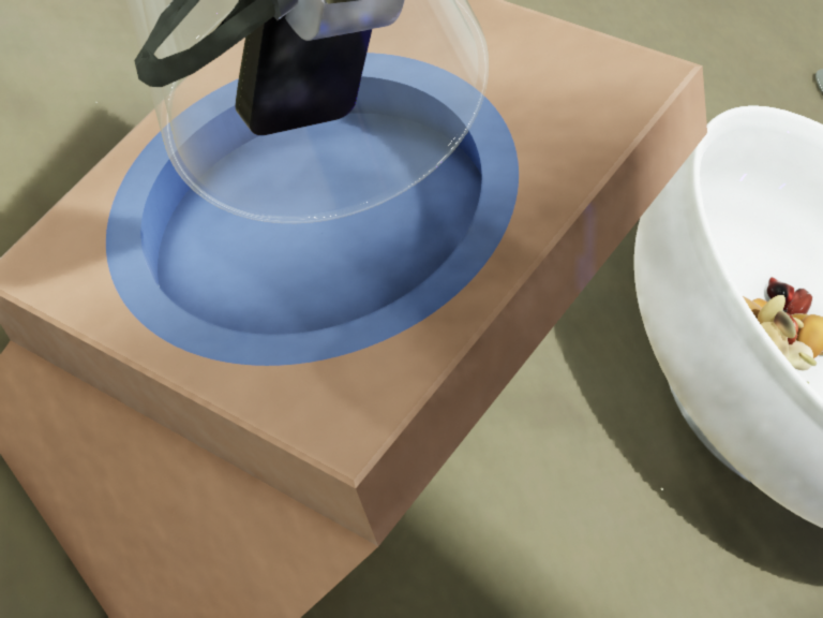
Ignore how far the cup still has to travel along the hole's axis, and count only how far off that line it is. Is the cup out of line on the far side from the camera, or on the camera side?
On the far side from the camera, 23.5 mm.
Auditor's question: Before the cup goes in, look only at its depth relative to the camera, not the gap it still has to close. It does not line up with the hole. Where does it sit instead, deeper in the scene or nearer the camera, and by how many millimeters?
Deeper in the scene, 23.5 mm
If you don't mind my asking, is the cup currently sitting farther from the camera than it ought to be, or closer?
farther
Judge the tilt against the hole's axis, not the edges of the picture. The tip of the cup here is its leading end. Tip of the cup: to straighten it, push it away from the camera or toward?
Toward
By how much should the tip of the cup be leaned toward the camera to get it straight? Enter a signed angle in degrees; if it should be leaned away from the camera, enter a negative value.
6°
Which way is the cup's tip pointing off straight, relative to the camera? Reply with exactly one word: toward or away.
away
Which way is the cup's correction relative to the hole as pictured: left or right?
Left
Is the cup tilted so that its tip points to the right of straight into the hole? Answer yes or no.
yes
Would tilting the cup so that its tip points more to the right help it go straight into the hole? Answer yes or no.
no
